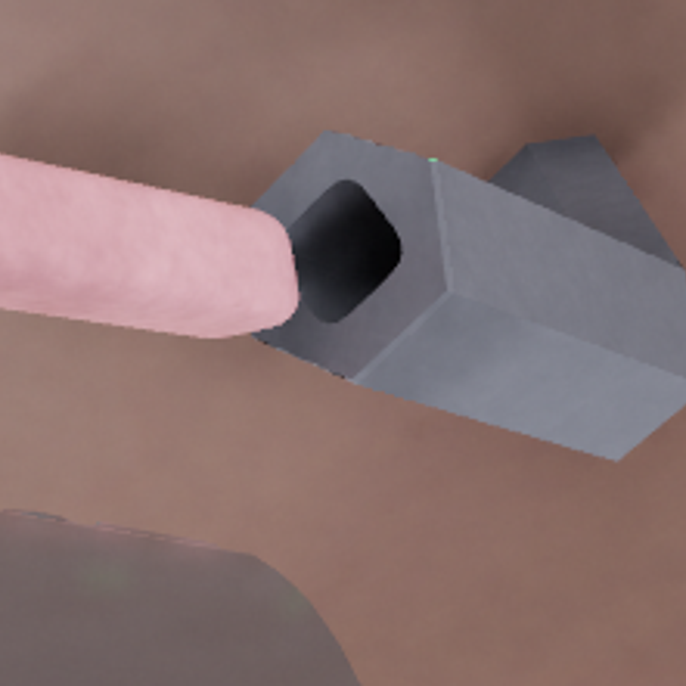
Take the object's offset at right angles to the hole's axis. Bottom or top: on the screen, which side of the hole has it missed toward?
bottom
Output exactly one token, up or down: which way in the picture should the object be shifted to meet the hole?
up
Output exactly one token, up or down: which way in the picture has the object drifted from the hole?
down
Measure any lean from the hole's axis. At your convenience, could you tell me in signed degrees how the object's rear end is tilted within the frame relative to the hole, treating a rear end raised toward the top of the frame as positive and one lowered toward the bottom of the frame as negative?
-4.9°
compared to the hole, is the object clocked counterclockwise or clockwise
clockwise
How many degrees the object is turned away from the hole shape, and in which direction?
29.3° clockwise
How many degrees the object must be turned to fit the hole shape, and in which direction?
29.3° counterclockwise
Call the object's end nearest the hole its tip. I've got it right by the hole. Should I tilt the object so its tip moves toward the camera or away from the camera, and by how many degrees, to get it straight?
Tip toward the camera, 5.3°
